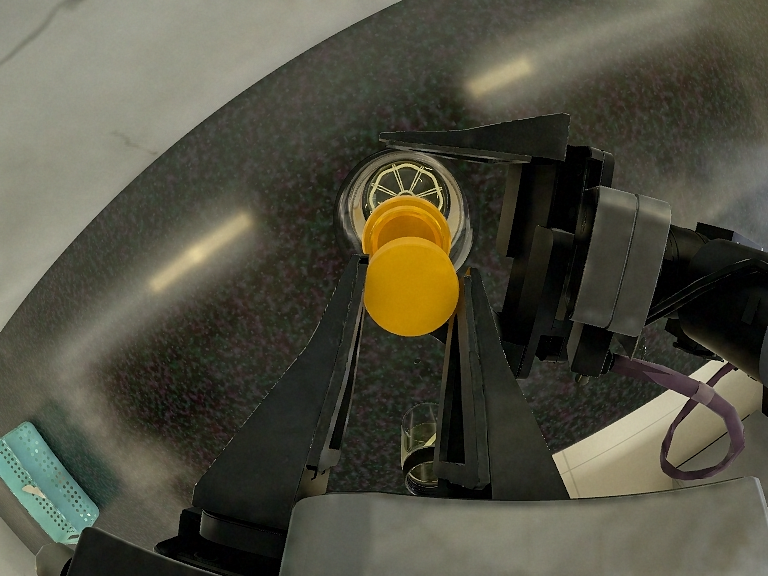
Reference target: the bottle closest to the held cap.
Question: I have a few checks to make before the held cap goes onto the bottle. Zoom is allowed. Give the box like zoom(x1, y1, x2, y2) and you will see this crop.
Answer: zoom(300, 170, 530, 400)
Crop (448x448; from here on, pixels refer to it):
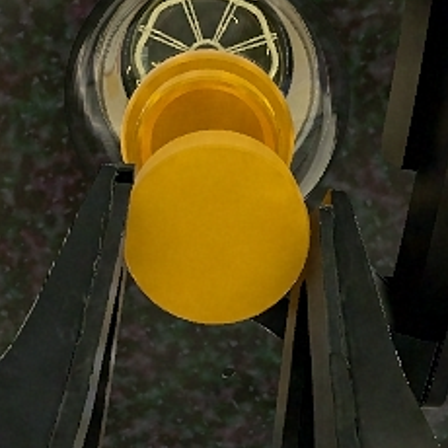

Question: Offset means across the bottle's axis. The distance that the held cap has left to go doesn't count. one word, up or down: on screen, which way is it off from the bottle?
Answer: down

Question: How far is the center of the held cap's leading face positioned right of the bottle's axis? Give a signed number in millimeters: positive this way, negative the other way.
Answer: 1

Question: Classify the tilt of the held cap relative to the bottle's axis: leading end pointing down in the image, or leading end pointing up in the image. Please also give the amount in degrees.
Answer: 1° up
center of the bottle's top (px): [207, 151]
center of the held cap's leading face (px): [214, 216]
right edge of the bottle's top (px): [283, 152]
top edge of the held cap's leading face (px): [216, 129]
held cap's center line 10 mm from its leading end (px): [215, 233]
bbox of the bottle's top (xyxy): [132, 75, 283, 224]
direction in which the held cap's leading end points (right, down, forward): [0.05, -0.28, 0.96]
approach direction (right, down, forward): [0.05, -0.27, 0.96]

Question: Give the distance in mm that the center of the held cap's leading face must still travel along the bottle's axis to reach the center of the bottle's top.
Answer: Hard to tell from nearly end-on: about 0 to 12 mm. A side view would help.
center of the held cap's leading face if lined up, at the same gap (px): [207, 153]
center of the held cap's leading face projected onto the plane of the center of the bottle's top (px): [214, 213]
